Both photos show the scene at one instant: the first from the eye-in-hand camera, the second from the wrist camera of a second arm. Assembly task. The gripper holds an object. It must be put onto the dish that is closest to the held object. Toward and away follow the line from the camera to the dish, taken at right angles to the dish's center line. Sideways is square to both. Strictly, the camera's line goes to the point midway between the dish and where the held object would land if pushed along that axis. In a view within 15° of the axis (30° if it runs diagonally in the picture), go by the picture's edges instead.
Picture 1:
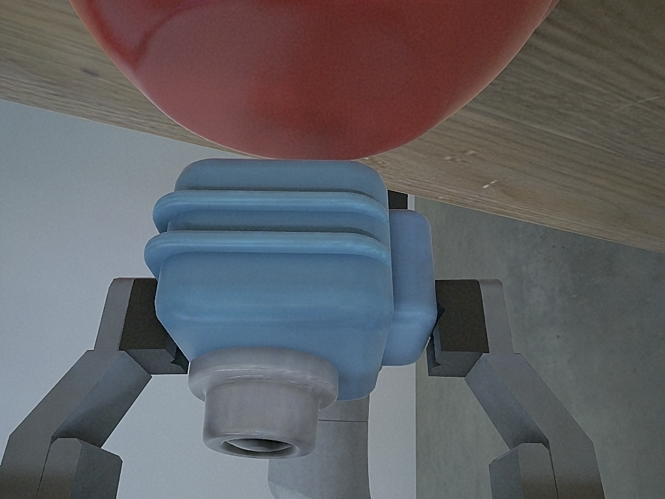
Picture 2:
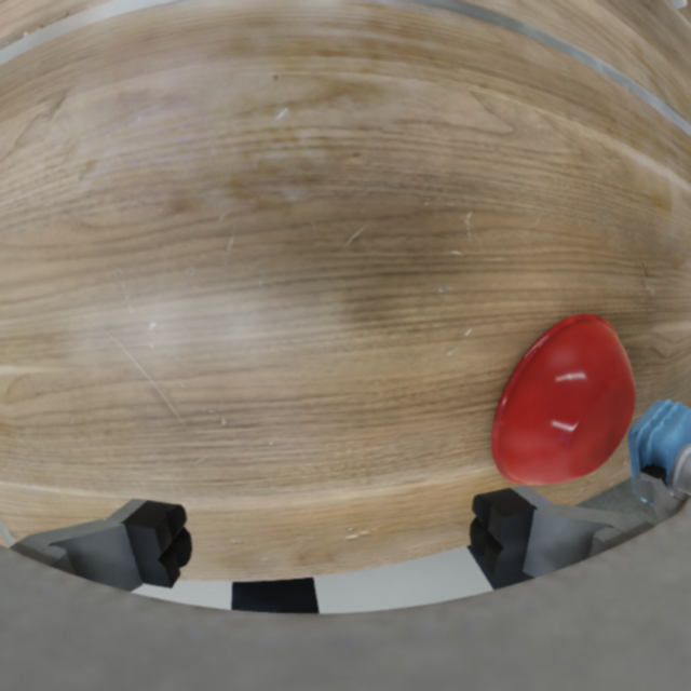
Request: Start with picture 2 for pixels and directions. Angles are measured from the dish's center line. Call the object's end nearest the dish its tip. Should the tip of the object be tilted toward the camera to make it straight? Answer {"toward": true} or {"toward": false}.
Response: {"toward": true}
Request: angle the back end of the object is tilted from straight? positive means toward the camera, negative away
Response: +10°
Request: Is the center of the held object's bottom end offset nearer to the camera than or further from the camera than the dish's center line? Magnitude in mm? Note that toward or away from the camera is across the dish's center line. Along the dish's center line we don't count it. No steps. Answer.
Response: 4.8 mm nearer
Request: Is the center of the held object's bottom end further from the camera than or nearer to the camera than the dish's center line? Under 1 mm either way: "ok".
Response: Nearer
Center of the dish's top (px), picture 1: [295, 100]
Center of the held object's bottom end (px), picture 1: [290, 230]
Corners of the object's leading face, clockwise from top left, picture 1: [179, 152], [381, 154], [366, 282], [227, 281]
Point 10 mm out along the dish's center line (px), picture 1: [293, 131]
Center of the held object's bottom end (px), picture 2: [645, 447]
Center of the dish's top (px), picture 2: [604, 430]
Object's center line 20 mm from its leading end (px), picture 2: [666, 454]
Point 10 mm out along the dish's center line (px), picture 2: [613, 436]
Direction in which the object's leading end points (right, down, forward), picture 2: [-0.11, -0.05, 0.99]
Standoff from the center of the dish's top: 41.9 mm
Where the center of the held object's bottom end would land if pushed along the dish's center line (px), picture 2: [606, 421]
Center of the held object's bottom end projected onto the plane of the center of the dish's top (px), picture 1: [301, 84]
